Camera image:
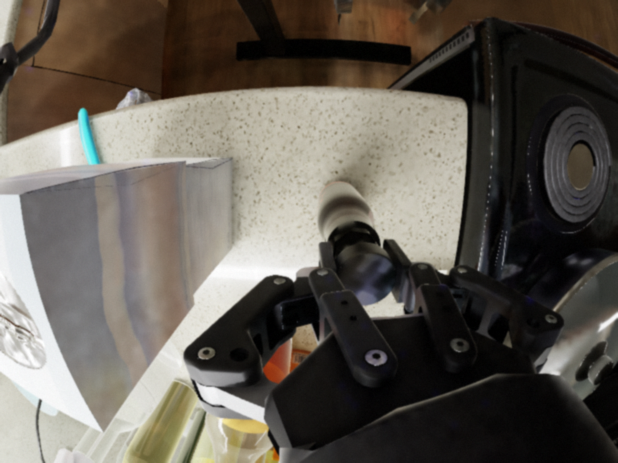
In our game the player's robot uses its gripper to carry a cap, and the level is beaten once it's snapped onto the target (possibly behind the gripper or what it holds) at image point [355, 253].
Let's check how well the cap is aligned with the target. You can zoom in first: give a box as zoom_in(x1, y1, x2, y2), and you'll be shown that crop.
zoom_in(310, 240, 410, 340)
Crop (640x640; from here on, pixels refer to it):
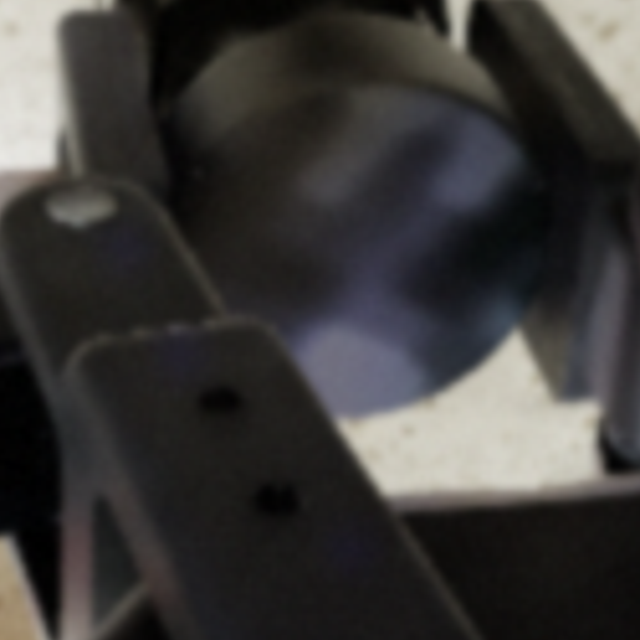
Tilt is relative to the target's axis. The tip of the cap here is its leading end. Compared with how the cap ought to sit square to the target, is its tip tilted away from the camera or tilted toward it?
Toward it
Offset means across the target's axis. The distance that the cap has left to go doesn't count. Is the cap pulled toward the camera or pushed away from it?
pushed
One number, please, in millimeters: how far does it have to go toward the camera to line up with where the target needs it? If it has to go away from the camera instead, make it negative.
+6.1 mm
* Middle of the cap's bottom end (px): x=330, y=183
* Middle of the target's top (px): x=291, y=84
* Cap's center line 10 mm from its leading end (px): x=353, y=248
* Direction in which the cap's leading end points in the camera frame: [-0.03, -0.40, 0.91]
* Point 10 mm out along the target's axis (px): x=304, y=126
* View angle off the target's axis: 22°
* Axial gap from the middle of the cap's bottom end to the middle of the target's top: 9.1 mm
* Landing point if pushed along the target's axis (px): x=317, y=142
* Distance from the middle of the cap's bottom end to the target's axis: 6.1 mm
